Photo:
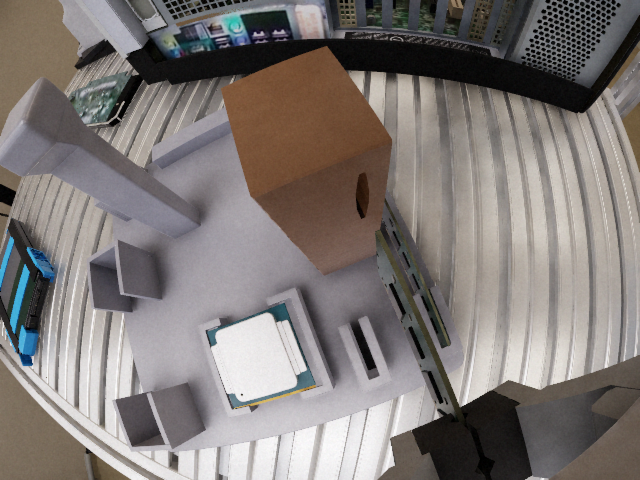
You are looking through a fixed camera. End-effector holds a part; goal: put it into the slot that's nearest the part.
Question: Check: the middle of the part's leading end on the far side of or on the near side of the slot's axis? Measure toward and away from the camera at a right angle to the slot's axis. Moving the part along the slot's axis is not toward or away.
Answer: Far side
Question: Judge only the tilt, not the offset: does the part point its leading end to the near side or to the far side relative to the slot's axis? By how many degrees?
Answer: Far side, 9°
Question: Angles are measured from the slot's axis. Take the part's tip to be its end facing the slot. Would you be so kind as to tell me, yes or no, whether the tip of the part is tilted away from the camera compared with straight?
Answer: Yes
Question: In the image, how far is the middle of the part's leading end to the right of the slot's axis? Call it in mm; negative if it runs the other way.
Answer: -2.4
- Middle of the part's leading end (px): (378, 254)
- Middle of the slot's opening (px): (362, 199)
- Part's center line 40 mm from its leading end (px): (438, 390)
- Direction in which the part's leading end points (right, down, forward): [-0.32, -0.83, 0.46]
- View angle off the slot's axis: 68°
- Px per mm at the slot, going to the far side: 1.3
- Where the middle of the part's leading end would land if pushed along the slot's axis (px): (356, 205)
